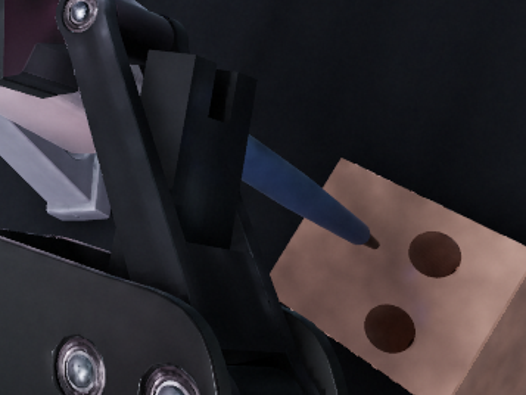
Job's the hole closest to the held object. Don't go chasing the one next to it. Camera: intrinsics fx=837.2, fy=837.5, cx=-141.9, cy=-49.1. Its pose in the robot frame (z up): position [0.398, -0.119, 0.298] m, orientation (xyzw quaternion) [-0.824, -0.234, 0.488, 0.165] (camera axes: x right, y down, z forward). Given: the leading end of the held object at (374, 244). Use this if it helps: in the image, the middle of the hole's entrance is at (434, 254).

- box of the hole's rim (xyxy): [408, 231, 461, 277]
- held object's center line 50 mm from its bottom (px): (270, 174)
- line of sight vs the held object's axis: 26°
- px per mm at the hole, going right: 4.1
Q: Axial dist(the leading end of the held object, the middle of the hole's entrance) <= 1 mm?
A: no
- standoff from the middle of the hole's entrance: 30 mm
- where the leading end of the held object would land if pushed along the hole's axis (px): (423, 281)
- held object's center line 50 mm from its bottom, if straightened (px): (273, 167)
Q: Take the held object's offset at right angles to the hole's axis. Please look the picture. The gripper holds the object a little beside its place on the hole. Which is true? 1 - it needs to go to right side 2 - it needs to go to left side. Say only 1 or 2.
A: 1
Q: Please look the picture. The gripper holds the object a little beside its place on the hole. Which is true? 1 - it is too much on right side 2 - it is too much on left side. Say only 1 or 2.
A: 2
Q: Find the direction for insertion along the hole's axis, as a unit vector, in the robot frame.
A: [0.00, 0.00, -1.00]
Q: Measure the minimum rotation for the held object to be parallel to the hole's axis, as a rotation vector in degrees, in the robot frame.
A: [-2, 0, 0]
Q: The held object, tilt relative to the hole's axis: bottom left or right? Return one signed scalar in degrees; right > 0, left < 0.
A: 1
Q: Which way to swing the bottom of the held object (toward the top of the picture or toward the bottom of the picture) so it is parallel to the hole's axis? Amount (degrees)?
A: down, 1°
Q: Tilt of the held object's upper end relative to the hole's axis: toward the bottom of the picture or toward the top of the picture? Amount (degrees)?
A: down, 1°
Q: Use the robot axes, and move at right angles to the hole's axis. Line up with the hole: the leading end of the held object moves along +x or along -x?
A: -x
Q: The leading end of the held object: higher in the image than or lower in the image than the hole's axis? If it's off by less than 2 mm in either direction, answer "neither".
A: lower
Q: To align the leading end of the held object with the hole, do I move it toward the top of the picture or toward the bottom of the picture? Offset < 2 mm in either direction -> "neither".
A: up
